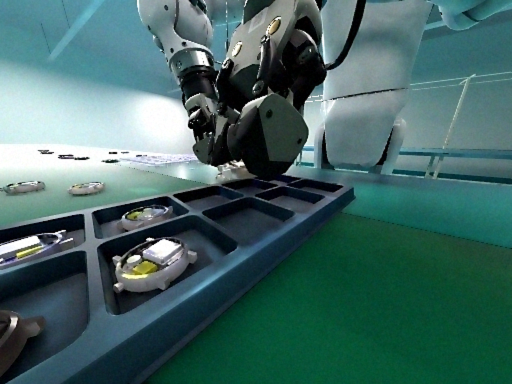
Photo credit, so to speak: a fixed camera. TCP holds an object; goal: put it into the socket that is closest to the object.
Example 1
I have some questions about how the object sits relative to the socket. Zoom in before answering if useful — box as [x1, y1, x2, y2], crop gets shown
[160, 120, 330, 290]
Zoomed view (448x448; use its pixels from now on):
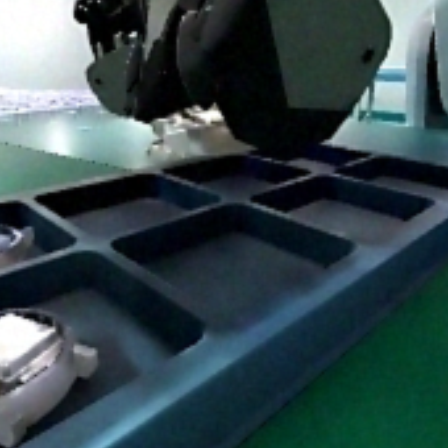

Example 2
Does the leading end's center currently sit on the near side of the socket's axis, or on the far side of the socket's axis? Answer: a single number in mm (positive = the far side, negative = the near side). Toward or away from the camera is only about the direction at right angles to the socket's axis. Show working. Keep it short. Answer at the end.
Leading end at (223, 140), socket at (234, 244)
Gap along the axis ≈ 33.8 mm
Pushed straight in, it lands at (224, 232)
Its miss has a component of 11.8 px to the far side
Scale that way ≈ 1.16 px/mm
Offset = 11.8 / 1.16 = 10.2 mm
Answer: +10.2

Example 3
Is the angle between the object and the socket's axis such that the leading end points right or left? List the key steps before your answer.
Leading end at (223, 140)
10 mm back along its center line: (219, 111)
If it were straight, that would be at (223, 110)
The difference has a component of 3.6 px left
At about 3.03 px/mm, that's 3.6 / 3.03 = 1.2 mm
Its tail end leans asin(1.2 / 10) = 7° that way, so its leading end points right
Answer: Right

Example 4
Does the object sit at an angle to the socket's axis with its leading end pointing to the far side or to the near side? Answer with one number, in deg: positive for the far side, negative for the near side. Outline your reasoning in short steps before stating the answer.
If it were straight, the object would be seen about 79° from end-on
It's seen about 74° from end-on
Its tail end leans 79 - 74 = 5° to the near side, so its leading end points to the far side
Answer: +5

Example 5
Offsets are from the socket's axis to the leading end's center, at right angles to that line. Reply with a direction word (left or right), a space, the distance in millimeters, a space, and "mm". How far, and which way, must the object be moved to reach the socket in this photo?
right 3.5 mm

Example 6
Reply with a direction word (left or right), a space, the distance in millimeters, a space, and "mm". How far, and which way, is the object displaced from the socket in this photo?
left 3.5 mm

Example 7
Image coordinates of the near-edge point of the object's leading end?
(223, 157)
